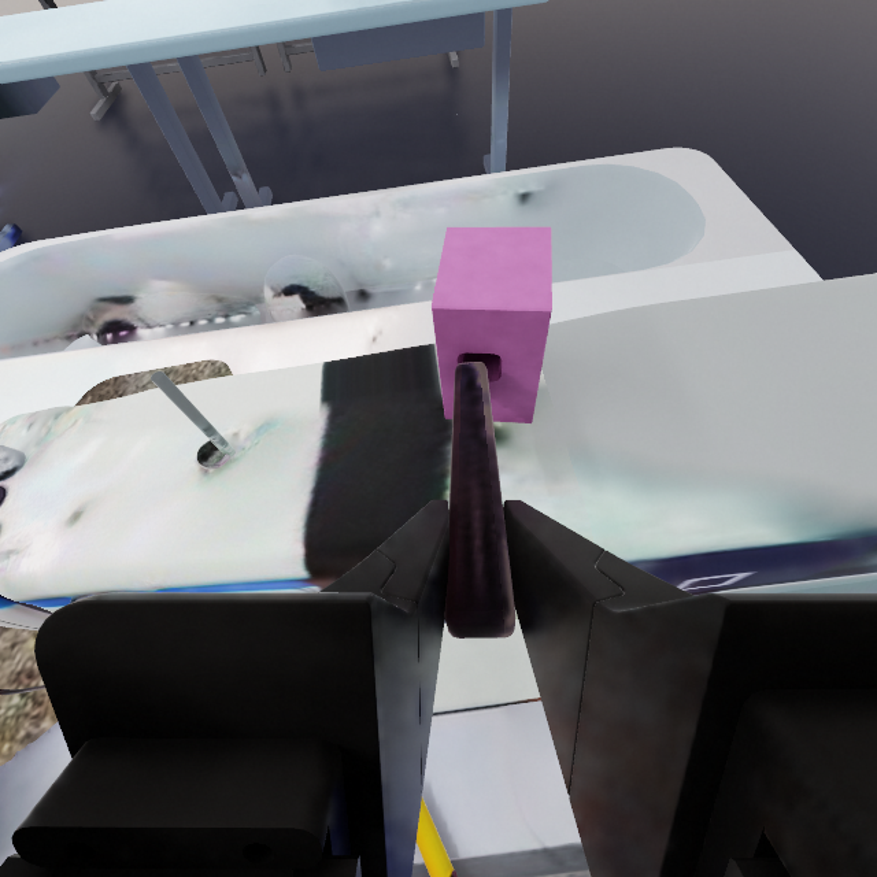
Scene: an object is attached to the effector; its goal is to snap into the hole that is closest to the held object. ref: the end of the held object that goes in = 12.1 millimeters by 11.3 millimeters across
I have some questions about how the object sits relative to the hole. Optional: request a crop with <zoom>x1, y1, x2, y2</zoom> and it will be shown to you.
<zoom>410, 320, 610, 520</zoom>
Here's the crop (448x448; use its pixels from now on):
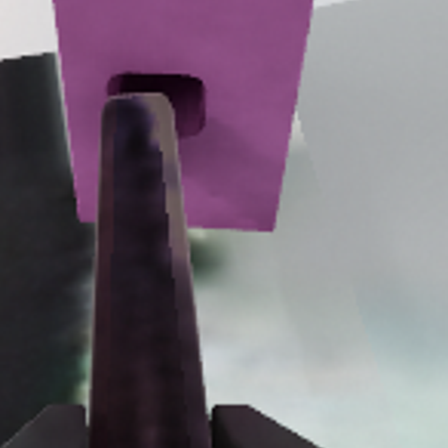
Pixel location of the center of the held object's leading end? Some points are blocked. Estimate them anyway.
(137, 116)
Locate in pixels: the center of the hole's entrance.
(156, 106)
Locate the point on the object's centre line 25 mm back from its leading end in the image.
(141, 231)
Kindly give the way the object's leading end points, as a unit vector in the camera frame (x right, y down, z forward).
[0.03, -0.73, 0.68]
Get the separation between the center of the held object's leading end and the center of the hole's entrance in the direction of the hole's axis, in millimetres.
2.1
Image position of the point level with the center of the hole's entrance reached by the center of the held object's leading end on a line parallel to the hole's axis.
(138, 106)
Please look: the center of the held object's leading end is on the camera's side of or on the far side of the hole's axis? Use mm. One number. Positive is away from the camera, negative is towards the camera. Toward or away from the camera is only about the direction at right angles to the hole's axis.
0.4
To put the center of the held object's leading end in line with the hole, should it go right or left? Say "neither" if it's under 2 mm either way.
Right
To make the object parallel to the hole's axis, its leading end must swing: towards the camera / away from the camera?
Towards
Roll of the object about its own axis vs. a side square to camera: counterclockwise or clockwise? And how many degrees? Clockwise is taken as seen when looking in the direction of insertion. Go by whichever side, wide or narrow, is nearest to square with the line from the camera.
2° counterclockwise
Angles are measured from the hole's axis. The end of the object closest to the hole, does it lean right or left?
It leans left.
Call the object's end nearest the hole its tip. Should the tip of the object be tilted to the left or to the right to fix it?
The tip should be tilted to the right.
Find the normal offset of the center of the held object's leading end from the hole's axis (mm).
2.7
